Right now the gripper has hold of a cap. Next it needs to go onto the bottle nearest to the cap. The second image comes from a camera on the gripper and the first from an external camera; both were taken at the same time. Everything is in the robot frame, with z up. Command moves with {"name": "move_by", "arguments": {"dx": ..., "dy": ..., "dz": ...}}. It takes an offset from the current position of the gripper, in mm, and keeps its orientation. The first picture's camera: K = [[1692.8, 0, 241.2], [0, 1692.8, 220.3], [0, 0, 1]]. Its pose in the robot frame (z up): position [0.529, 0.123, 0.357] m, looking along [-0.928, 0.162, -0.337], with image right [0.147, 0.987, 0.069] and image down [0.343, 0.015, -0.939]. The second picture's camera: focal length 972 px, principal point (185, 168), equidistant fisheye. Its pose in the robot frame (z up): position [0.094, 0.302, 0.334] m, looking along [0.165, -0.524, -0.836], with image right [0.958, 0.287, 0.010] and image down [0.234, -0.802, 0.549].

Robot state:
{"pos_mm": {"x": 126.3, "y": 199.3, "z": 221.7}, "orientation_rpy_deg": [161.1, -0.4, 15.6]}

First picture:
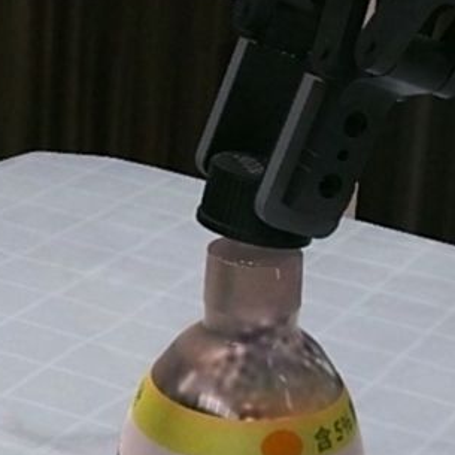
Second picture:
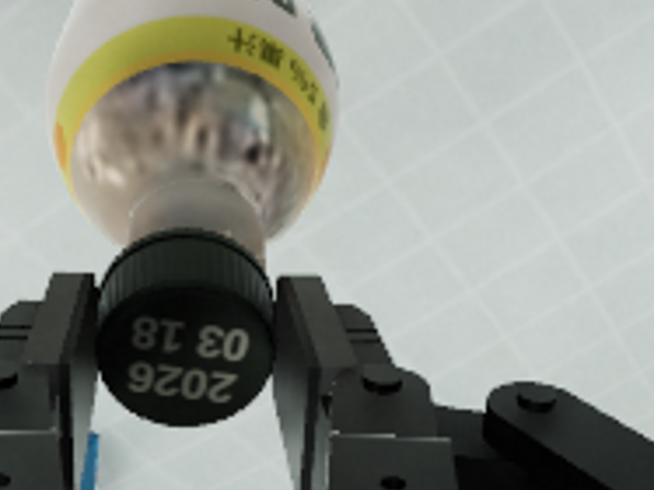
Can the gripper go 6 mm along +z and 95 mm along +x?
{"name": "move_by", "arguments": {"dx": 95.0, "dy": 0.0, "dz": 6.0}}
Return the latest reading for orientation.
[161.1, -0.4, 15.6]
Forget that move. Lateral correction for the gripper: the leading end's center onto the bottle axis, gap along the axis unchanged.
{"name": "move_by", "arguments": {"dx": 1.9, "dy": 0.6, "dz": 0.0}}
